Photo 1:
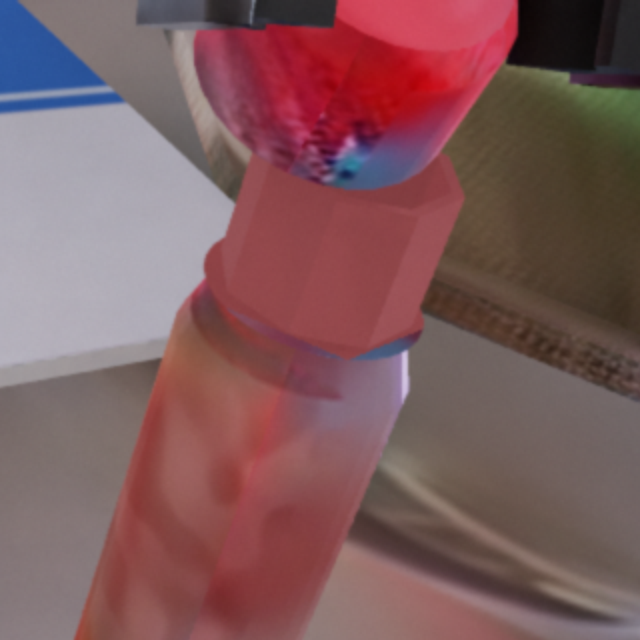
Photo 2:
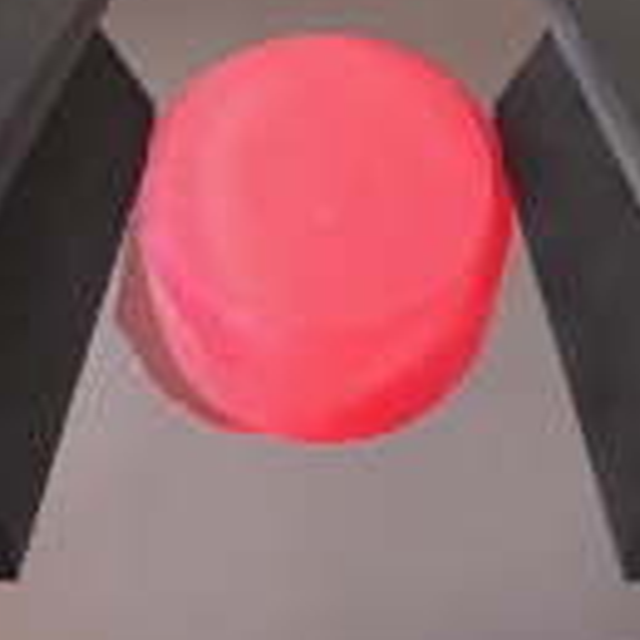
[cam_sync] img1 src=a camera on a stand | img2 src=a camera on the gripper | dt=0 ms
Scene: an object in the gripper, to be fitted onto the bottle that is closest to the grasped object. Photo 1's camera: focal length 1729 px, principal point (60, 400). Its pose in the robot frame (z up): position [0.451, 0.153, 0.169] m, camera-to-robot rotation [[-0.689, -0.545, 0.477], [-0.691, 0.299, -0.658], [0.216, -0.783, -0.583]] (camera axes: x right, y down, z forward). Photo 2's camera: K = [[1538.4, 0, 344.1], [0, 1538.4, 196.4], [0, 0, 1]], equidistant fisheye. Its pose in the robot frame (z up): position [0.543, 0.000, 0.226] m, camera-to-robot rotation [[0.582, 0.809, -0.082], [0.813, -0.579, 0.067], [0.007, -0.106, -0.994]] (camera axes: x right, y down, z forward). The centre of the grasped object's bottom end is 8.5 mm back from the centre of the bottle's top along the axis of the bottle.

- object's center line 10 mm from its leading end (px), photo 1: (358, 17)
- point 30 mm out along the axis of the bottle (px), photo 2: (214, 269)
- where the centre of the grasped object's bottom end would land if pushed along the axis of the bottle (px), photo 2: (324, 288)
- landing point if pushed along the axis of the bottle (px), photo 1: (297, 150)
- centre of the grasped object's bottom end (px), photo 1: (321, 82)
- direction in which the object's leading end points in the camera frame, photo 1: [-0.25, 0.50, 0.83]
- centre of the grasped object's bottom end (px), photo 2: (324, 284)
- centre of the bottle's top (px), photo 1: (362, 158)
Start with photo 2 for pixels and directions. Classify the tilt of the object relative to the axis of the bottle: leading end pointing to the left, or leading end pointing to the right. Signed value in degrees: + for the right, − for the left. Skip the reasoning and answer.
0
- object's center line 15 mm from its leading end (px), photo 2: (324, 202)
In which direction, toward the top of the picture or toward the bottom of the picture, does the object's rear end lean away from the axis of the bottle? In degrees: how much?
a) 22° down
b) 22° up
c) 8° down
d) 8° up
b
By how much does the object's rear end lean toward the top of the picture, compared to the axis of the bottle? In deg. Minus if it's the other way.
22
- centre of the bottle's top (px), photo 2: (239, 289)
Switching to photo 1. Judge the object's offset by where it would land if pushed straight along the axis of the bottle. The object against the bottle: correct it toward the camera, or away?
away
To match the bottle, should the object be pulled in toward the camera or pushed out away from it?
Pushed out
